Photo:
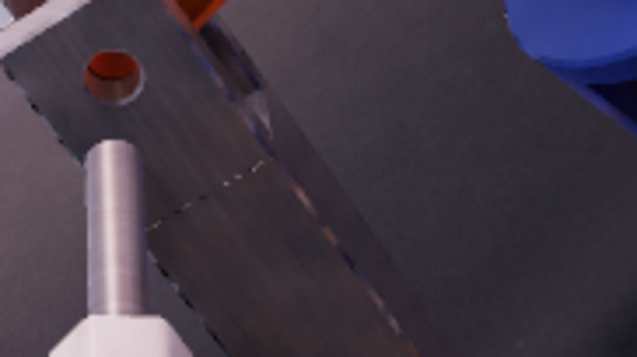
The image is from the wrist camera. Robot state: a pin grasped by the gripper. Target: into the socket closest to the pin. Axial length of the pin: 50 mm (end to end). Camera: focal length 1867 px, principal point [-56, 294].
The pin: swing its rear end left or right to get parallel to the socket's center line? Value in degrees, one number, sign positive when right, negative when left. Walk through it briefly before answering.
Leading end at [113, 154]
20 mm back along its center line: [118, 293]
If it were straight, that would be at [116, 255]
The difference has a component of 1.1 px right
At about 10.11 px/mm, that's 1.1 / 10.11 = 0.1 mm
Its rear end leans asin(0.1 / 20) = 0° that way
Final answer: 0
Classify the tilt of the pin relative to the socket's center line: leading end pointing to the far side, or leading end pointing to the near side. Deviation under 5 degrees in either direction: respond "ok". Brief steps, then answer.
If it were straight, the pin would be seen about 30° from end-on
It's seen about 44° from end-on
Its rear end leans 44 - 30 = 14° to the far side, so its leading end points to the near side
Final answer: near side
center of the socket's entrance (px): [112, 77]
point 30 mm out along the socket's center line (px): [116, 213]
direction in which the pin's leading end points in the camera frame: [0.04, -0.74, 0.67]
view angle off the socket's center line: 27 degrees
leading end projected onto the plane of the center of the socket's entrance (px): [111, 76]
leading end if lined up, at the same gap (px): [114, 155]
